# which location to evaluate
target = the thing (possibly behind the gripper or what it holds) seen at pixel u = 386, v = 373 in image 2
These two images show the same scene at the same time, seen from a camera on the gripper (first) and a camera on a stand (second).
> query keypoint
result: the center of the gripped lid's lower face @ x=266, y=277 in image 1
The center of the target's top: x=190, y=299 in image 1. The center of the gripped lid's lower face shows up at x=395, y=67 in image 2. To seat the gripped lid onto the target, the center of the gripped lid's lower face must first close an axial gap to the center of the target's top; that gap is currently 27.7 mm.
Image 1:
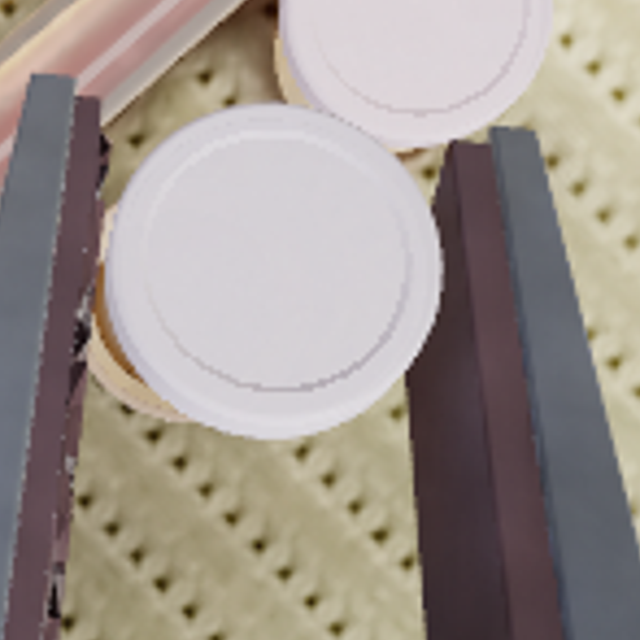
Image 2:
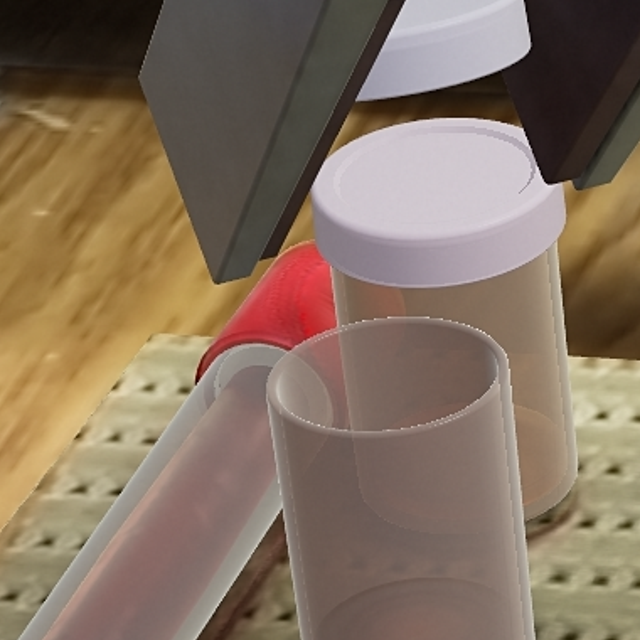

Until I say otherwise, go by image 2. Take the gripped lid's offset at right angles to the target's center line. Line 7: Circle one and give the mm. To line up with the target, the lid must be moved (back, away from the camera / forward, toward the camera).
Forward, toward the camera, 3.5 mm

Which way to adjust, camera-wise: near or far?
Near.

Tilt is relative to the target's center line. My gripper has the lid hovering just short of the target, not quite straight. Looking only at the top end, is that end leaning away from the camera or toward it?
Away from the camera.

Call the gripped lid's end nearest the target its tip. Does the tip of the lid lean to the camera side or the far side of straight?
It leans to the camera side, by 13°.

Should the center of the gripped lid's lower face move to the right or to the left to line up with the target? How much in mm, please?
Left, 3.8 mm

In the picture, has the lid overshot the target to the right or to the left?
It has overshot to the right.

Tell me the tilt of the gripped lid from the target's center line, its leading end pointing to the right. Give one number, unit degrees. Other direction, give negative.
2
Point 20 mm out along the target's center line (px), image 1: x=195, y=298
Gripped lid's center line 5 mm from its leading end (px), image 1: x=275, y=260
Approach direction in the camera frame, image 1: [0.04, 0.06, 1.00]
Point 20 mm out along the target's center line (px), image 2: x=362, y=170
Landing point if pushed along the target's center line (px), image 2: x=427, y=349
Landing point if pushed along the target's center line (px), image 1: x=247, y=283
